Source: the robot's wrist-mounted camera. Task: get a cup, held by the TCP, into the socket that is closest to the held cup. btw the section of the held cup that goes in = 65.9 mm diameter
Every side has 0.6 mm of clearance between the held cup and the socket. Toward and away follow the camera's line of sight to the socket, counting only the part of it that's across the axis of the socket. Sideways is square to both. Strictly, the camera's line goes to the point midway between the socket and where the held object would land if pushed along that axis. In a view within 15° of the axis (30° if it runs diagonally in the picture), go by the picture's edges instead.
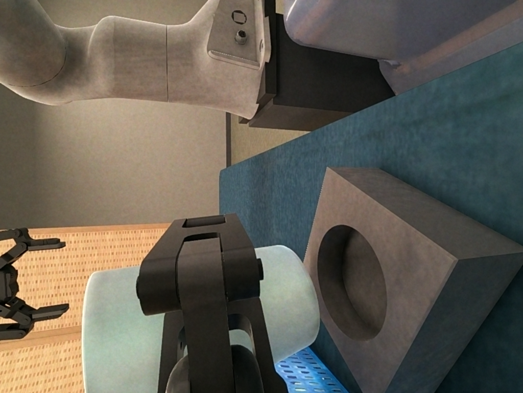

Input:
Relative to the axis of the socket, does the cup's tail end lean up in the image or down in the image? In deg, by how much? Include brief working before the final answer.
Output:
Leading end at [293, 291]
50 mm back along its center line: [219, 315]
If it were straight, that would be at [217, 301]
The difference has a component of 13.8 px down in the image
At about 1.82 px/mm, that's 13.8 / 1.82 = 7.6 mm
Its tail end leans asin(7.6 / 50) = 9° that way, so its leading end points up in the image
Answer: Down, 9°
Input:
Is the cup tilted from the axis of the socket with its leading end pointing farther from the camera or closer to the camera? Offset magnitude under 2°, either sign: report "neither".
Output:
Farther
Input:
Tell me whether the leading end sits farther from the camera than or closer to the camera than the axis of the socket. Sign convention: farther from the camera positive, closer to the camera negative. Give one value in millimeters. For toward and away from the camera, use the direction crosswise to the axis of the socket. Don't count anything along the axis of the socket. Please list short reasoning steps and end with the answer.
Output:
Leading end at [293, 291], socket at [345, 280]
Gap along the axis ≈ 24.9 mm
Pushed straight in, it lands at [326, 287]
Its miss has a component of 20.2 px farther from the camera
Scale that way ≈ 0.83 px/mm
Offset = 20.2 / 0.83 = 24.3 mm
Answer: +24.3
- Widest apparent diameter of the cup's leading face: 100 px
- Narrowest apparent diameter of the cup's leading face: 40 px
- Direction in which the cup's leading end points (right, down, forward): [0.91, -0.14, 0.40]
